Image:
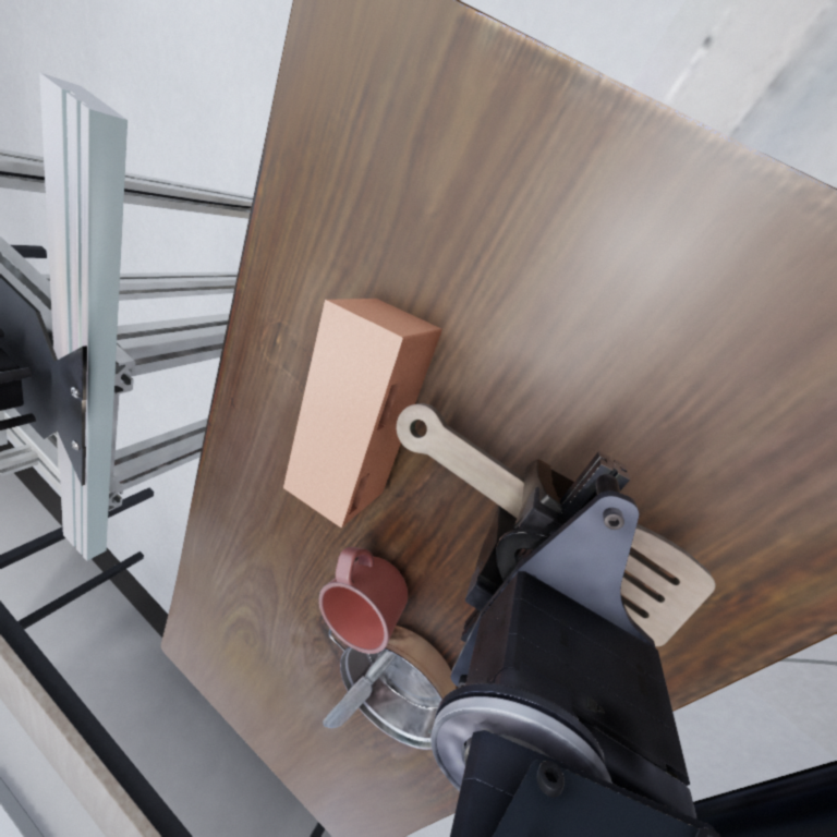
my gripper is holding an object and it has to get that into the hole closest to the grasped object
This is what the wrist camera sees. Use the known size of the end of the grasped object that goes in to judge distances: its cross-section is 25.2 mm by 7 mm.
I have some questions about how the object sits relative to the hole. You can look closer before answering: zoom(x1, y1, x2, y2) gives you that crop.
zoom(350, 310, 590, 550)
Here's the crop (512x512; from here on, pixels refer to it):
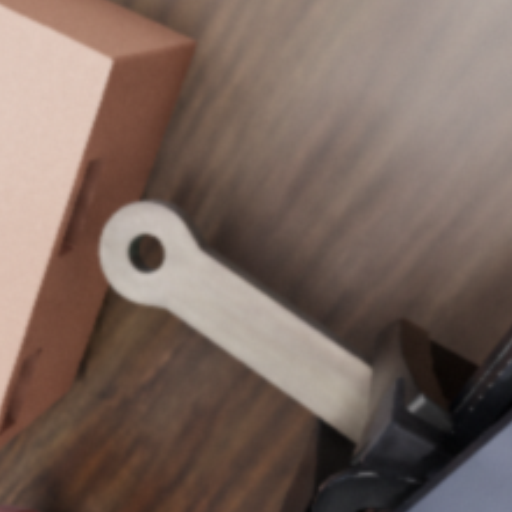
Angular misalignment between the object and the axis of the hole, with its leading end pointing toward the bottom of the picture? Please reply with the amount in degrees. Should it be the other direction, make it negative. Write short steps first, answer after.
Leading end at (111, 224)
50 mm back along its center line: (279, 341)
If it were straight, that would be at (290, 323)
The difference has a component of 21.2 px toward the bottom of the picture
At about 4.32 px/mm, that's 21.2 / 4.32 = 4.9 mm
Its rear end leans asin(4.9 / 50) = 6° that way, so its leading end points toward the top of the picture
Answer: -6
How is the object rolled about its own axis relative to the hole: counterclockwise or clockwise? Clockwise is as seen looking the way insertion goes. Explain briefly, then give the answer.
Across its leading end, its midline runs from (100, 243) to (122, 203)
Matched to the hole, that would run from (102, 243) to (120, 204)
So it's rolled about 11° clockwise
Answer: clockwise
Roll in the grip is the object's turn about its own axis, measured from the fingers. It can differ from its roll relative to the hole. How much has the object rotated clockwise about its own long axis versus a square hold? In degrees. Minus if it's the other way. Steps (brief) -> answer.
Across its leading end, its midline runs from (100, 243) to (122, 203)
Square in the fingers, that would run from (102, 243) to (120, 204)
So it's rolled about 12° clockwise
Answer: 12
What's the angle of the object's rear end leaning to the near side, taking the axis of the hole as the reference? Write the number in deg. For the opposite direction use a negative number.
0
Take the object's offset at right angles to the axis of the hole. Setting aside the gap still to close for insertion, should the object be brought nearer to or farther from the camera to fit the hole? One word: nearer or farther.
nearer
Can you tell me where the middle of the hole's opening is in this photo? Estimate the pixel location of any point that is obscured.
(82, 206)
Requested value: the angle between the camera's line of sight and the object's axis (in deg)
71°
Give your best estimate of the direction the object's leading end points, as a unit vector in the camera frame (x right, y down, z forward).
[-0.79, -0.54, 0.29]
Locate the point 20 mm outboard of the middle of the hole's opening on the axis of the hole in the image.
(150, 244)
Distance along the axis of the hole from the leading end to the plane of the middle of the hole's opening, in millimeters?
7.5 mm
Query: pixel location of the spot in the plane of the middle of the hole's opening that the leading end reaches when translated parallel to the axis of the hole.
(86, 210)
